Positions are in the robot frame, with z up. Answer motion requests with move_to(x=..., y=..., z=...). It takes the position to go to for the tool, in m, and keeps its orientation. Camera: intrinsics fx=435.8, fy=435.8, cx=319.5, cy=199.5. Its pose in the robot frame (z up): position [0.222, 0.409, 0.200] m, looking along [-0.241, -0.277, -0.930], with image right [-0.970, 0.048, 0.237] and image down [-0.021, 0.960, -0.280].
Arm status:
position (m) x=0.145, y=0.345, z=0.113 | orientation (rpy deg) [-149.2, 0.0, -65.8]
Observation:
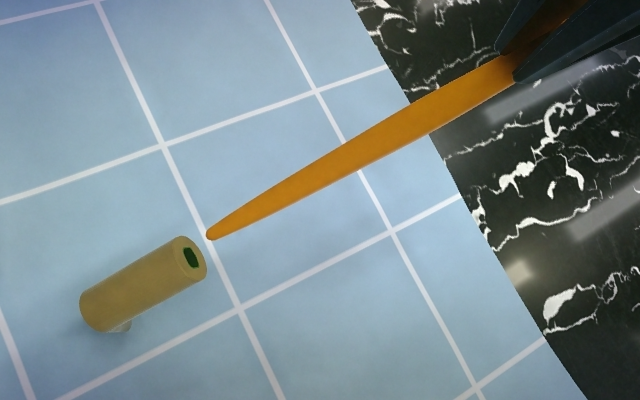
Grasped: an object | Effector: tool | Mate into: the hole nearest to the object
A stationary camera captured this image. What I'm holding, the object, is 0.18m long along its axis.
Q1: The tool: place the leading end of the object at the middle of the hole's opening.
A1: move_to(x=0.150, y=0.350, z=0.107)
